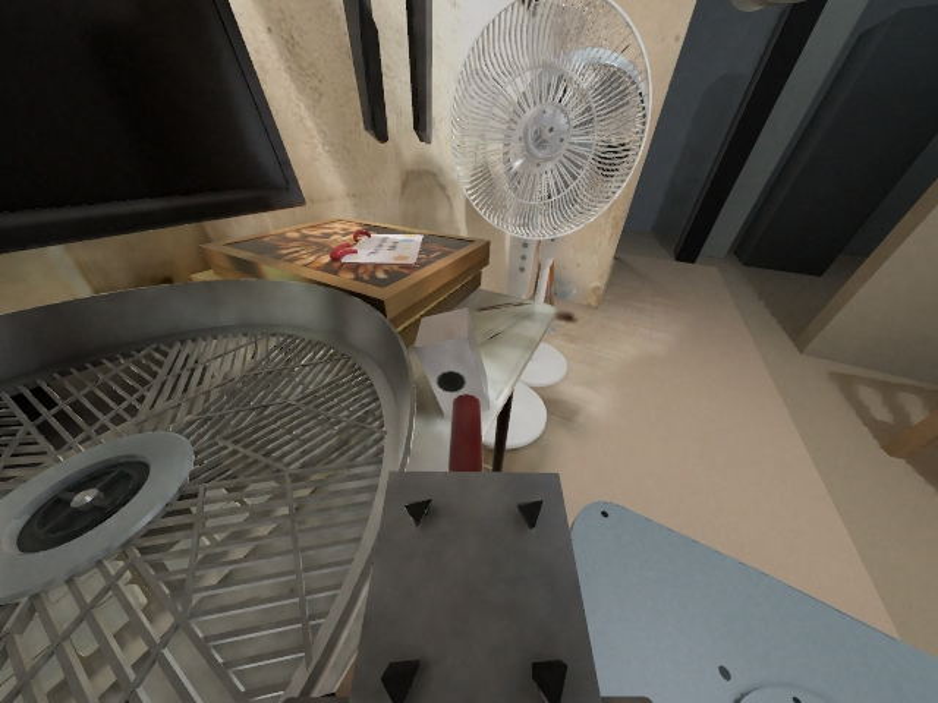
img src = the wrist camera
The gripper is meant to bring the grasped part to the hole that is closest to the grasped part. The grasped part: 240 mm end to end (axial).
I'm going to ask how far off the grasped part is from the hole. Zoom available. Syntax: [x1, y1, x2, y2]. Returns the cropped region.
[400, 350, 570, 520]
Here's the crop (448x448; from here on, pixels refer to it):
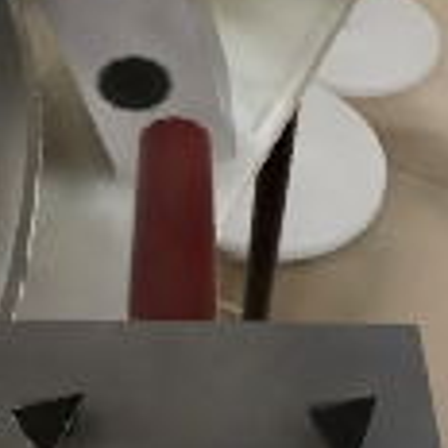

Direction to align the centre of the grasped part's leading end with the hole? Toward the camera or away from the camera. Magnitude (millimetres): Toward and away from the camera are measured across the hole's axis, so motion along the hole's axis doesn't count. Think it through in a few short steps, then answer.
Leading end at (174, 132), hole at (134, 84)
Gap along the axis ≈ 19.1 mm
Pushed straight in, it lands at (174, 85)
Its miss has a component of 0.2 px away from the camera
Scale that way ≈ 2.45 px/mm
Offset = 0.2 / 2.45 = 0.1 mm
Final answer: 0.1 mm toward

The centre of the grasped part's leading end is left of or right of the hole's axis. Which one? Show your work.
Leading end at (174, 132), hole at (134, 84)
Gap along the axis ≈ 19.1 mm
Pushed straight in, it lands at (174, 85)
Its miss has a component of 39.6 px right
Scale that way ≈ 3.32 px/mm
Offset = 39.6 / 3.32 = 11.9 mm
Final answer: Right
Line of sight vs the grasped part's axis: 49°
